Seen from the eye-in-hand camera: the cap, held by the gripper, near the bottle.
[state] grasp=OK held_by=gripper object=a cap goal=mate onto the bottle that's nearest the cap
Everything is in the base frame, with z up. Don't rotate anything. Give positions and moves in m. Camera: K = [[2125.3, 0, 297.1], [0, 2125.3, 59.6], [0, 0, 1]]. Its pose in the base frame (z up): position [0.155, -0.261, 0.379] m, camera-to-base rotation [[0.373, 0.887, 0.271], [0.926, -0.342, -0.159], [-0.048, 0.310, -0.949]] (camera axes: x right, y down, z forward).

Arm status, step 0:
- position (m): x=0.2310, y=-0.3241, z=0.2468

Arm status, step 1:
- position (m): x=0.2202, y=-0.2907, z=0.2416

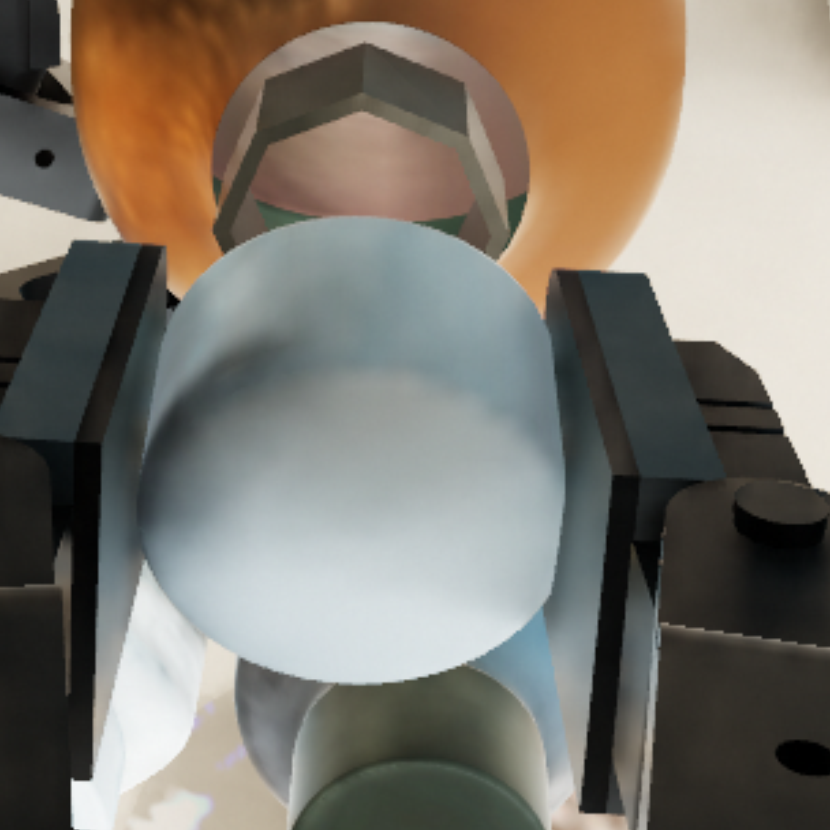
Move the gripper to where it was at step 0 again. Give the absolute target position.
x=0.2310, y=-0.3241, z=0.2468
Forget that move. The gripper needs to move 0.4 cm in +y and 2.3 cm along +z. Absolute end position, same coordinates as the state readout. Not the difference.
x=0.2202, y=-0.2867, z=0.2646
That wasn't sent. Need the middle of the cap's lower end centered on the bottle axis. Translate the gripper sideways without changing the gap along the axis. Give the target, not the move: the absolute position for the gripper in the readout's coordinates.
x=0.2169, y=-0.2896, z=0.2416
